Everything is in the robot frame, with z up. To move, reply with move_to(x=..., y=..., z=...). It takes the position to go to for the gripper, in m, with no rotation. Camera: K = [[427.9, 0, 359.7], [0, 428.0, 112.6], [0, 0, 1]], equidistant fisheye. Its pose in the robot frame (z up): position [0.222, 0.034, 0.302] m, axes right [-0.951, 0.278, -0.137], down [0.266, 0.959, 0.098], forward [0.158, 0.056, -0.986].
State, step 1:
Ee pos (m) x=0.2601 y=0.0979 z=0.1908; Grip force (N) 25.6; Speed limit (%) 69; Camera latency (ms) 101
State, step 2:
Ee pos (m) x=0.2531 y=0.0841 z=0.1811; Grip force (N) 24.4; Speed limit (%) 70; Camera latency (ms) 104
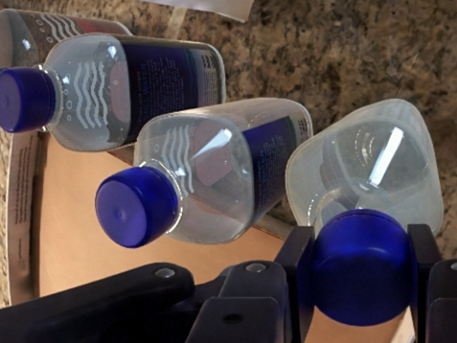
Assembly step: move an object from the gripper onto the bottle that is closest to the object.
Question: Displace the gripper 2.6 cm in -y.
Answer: move_to(x=0.2531, y=0.0581, z=0.1811)
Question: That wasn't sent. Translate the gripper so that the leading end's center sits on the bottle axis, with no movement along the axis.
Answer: move_to(x=0.2601, y=0.0828, z=0.1811)
